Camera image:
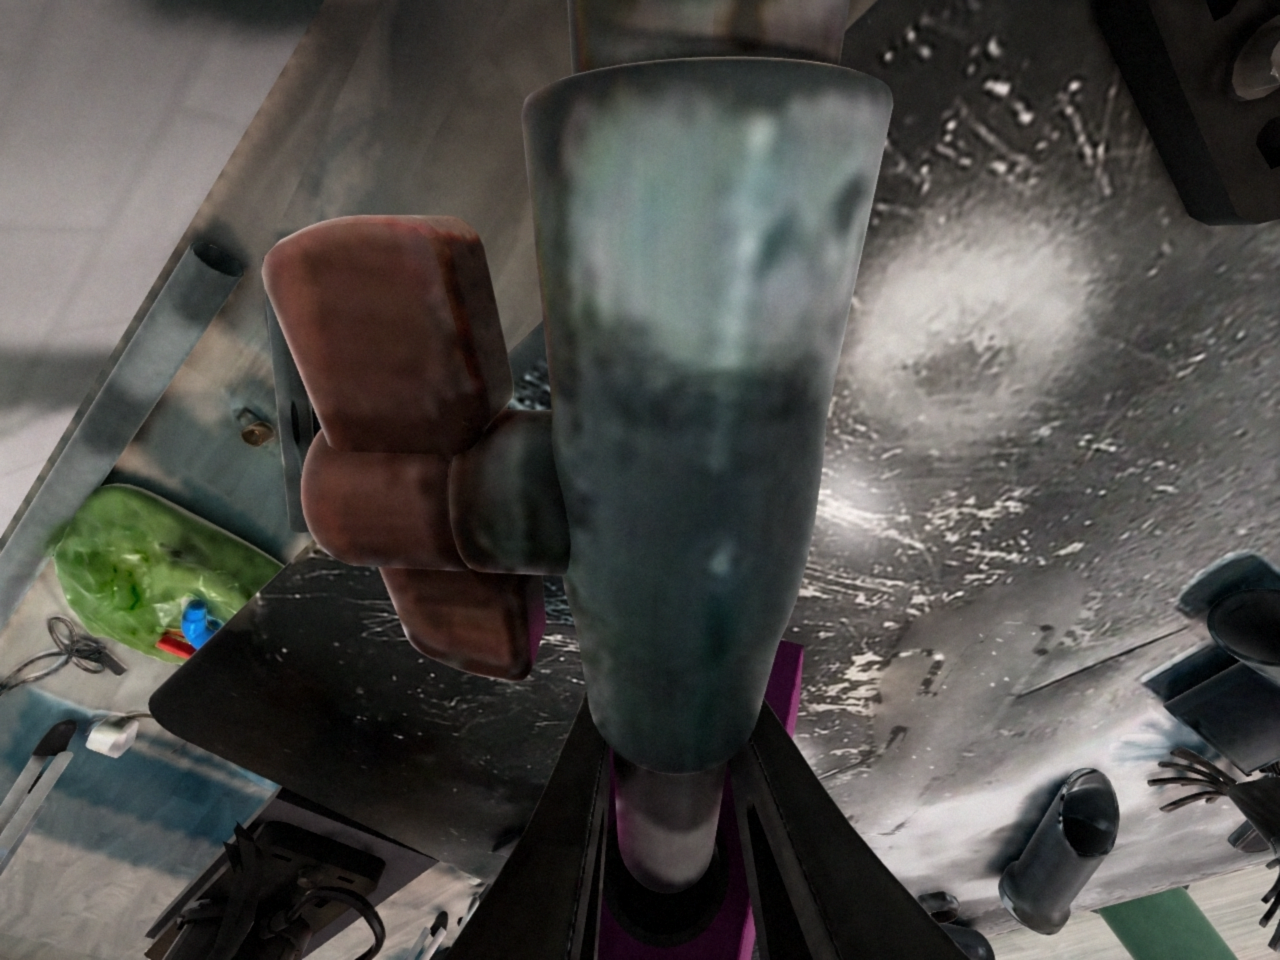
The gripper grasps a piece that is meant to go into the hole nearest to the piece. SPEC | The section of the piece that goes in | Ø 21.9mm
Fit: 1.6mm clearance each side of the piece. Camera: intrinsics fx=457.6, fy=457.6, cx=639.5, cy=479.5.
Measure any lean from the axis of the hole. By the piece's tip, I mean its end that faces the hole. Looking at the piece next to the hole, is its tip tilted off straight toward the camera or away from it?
Its tip is tilted off away from the camera.

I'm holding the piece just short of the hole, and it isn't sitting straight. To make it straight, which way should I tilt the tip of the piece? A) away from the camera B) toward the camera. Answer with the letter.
B

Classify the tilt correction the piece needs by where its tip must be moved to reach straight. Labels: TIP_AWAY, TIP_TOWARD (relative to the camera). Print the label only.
TIP_TOWARD

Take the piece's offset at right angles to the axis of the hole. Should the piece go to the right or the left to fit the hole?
It should go to the left.

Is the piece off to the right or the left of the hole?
It's off to the right.

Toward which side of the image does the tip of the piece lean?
Left

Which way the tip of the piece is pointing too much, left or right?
It points too much to the left.

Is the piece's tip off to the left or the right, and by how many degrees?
The left, 6°

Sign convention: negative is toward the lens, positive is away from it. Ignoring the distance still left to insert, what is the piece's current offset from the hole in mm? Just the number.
3.4
